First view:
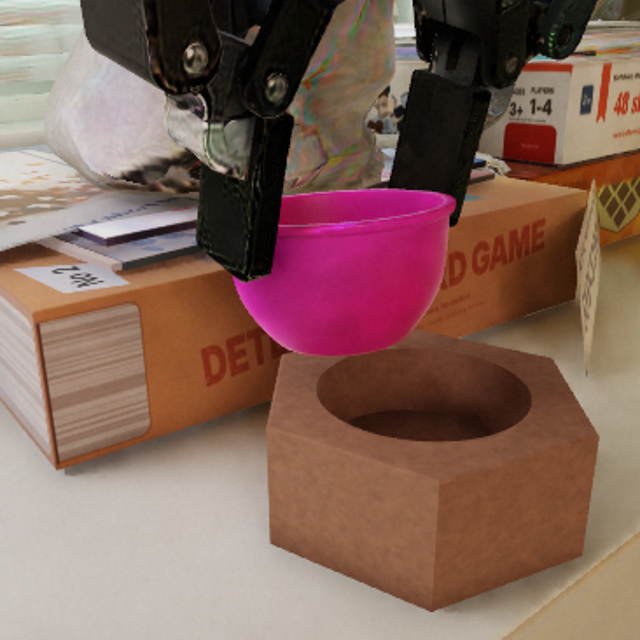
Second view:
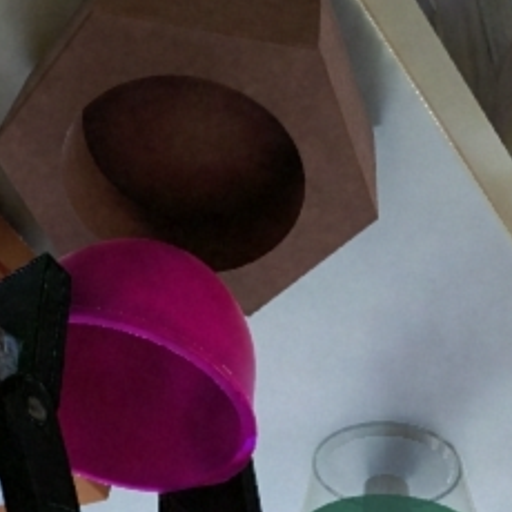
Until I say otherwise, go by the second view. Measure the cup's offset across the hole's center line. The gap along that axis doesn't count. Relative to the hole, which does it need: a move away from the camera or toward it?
toward
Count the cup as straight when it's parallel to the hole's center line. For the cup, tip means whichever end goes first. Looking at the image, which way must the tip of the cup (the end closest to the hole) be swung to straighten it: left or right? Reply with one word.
left
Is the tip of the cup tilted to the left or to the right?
The tip is tilted to the right.
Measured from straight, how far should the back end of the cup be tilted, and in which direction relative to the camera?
4°, toward the camera
